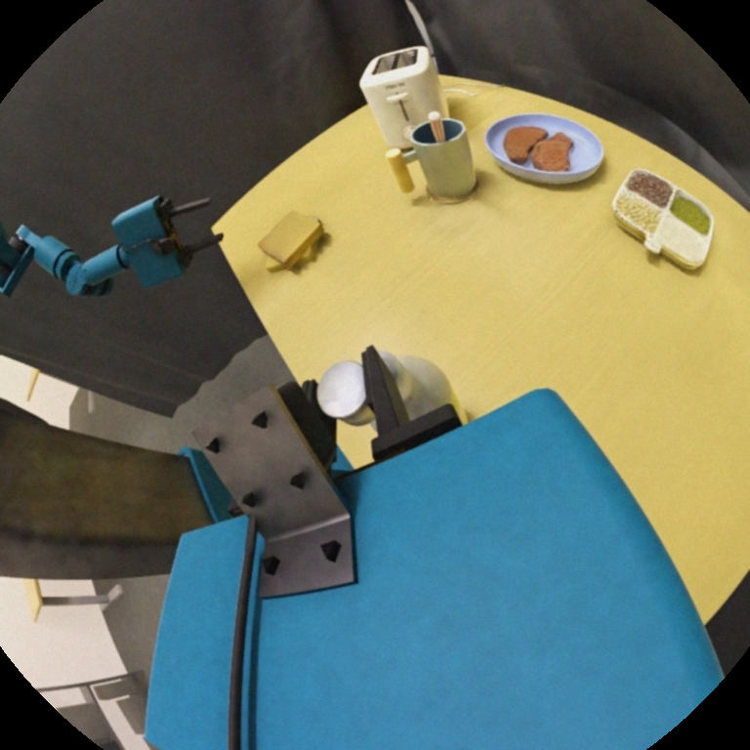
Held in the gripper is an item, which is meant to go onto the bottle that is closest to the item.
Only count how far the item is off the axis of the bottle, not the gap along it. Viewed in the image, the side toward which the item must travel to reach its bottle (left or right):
Right
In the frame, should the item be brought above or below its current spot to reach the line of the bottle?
Above
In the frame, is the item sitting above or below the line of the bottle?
Below
